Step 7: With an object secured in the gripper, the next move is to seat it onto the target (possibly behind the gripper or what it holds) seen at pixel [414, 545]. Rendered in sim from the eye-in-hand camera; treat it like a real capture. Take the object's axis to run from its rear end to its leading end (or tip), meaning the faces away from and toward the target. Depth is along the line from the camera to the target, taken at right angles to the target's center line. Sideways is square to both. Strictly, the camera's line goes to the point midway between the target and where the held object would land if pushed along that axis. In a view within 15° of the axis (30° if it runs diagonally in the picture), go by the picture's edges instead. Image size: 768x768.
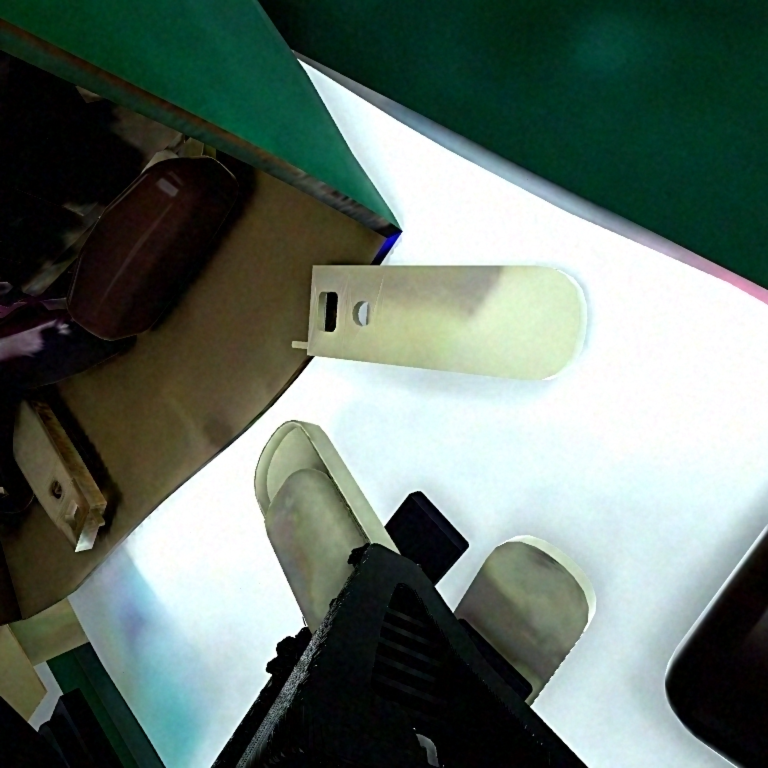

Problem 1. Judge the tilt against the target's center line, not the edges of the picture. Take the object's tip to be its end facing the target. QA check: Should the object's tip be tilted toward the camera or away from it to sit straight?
The tip should be tilted 4° away from the camera.

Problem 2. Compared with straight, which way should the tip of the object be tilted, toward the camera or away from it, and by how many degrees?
Away from the camera, 4°

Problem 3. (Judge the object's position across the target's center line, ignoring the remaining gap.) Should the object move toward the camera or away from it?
away

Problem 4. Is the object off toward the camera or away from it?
toward

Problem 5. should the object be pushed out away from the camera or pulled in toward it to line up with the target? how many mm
pushed out away from the camera, 8.1 mm

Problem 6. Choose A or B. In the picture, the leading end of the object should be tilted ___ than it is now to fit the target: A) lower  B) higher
B
